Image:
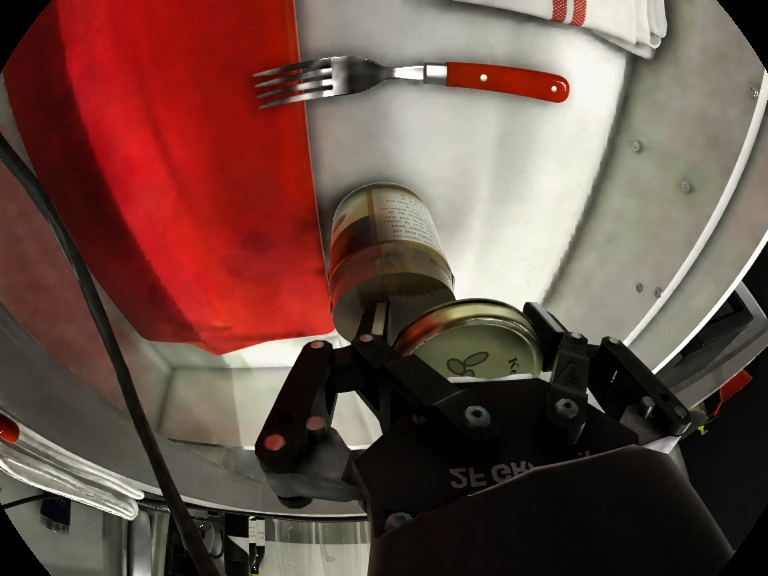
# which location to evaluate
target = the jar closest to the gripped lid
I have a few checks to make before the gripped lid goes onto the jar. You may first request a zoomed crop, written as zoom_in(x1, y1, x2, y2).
zoom_in(240, 70, 660, 490)
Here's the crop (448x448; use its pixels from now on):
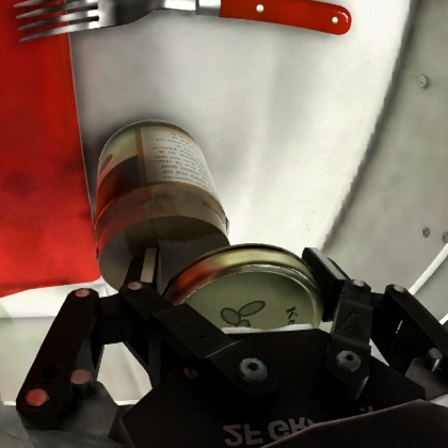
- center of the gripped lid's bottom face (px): [239, 313]
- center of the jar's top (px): [165, 264]
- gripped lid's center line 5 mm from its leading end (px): [241, 321]
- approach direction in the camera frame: [-0.09, -0.72, 0.68]
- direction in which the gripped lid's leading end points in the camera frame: [0.04, -0.49, 0.87]
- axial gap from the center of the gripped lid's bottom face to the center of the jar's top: 33.6 mm
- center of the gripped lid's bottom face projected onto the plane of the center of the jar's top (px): [223, 256]
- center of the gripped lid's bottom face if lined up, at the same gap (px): [174, 323]
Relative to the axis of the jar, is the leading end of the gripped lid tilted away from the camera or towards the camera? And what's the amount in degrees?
away, 18.6°
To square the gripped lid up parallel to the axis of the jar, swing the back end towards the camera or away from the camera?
away
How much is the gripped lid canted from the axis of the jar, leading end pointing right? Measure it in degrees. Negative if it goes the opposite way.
3.5
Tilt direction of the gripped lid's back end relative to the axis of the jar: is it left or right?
left
